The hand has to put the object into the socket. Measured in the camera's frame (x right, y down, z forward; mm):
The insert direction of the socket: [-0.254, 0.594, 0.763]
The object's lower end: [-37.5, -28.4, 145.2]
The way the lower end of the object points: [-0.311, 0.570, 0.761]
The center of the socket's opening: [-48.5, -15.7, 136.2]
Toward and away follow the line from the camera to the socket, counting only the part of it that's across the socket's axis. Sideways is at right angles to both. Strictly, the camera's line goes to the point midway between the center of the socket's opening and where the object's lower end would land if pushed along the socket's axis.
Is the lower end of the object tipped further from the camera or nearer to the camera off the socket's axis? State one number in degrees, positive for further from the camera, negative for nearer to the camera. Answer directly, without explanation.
2

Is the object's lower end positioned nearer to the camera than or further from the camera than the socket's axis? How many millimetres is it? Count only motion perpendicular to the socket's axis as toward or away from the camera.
Further, 13.6 mm

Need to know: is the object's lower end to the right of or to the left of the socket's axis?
Right

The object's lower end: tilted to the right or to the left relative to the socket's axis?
Left
